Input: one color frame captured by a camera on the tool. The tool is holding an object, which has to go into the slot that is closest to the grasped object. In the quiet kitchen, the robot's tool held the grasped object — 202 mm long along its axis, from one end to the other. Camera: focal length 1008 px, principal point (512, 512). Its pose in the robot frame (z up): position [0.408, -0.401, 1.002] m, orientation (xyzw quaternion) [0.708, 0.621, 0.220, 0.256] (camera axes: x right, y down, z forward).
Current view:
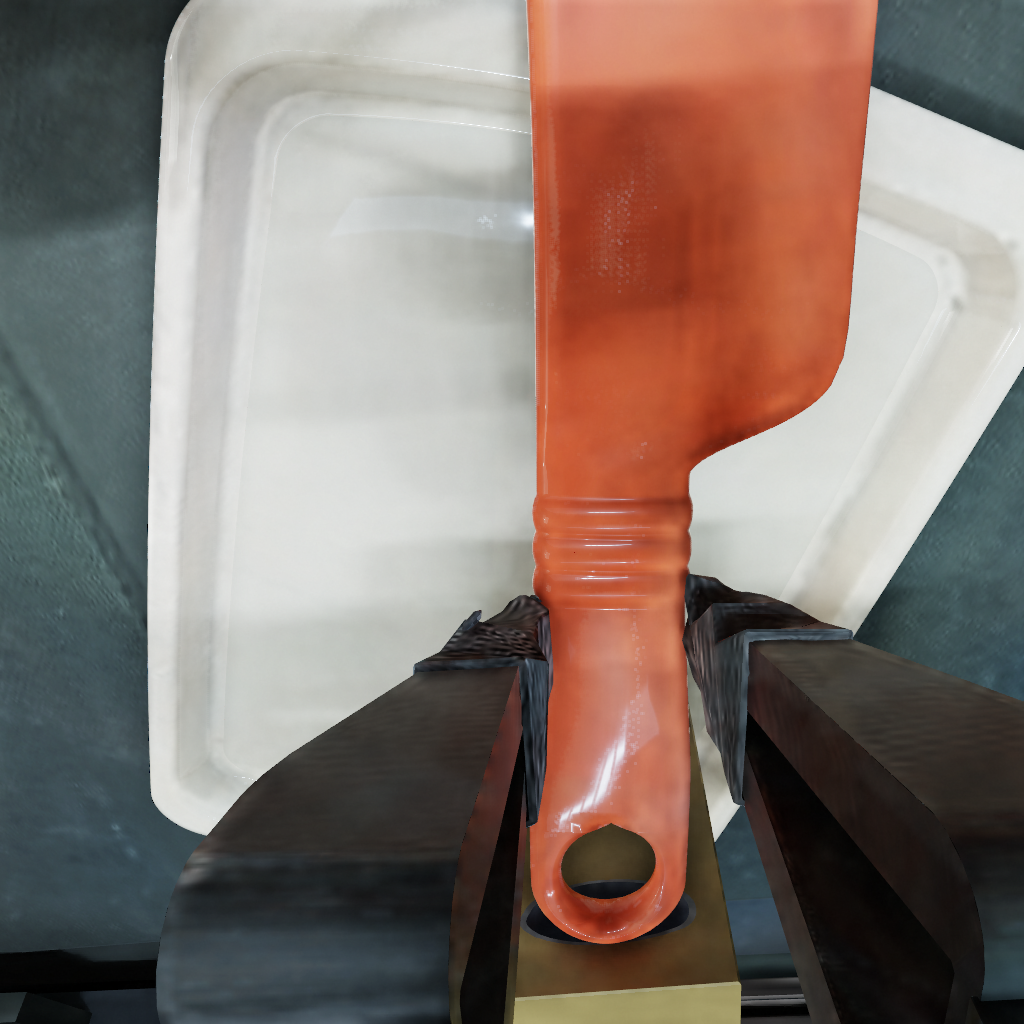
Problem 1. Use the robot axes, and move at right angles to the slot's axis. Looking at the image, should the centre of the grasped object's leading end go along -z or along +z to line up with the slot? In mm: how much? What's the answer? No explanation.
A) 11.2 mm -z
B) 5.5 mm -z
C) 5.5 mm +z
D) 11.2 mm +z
B
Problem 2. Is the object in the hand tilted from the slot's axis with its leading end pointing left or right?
Left
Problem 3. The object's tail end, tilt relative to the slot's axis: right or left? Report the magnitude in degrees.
9 degrees right
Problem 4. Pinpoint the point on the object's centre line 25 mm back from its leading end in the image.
(610, 811)
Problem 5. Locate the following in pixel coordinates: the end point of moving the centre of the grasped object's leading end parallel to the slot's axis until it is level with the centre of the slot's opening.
(605, 941)
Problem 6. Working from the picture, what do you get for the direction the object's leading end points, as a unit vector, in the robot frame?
[0.95, -0.13, 0.29]
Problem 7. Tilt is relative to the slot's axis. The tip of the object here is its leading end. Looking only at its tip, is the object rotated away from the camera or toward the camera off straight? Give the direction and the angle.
Toward the camera, 16°
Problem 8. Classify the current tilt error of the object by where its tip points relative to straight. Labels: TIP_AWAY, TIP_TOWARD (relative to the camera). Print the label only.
TIP_TOWARD
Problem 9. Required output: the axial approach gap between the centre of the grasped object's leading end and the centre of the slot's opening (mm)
3.2
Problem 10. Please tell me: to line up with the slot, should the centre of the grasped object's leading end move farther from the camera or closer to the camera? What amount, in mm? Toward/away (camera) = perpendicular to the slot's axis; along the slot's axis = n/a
5.4 mm farther
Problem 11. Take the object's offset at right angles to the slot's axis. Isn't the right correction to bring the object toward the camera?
No
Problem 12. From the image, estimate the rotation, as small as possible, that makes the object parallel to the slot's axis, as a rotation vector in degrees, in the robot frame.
[0, 17, 8]
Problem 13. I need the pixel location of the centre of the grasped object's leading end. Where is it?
(603, 932)
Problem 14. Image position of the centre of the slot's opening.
(606, 911)
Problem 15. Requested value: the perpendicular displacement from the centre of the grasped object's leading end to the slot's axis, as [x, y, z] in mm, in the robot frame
[0.0, 0.6, -5.5]
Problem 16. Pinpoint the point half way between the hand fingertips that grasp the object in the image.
(612, 605)
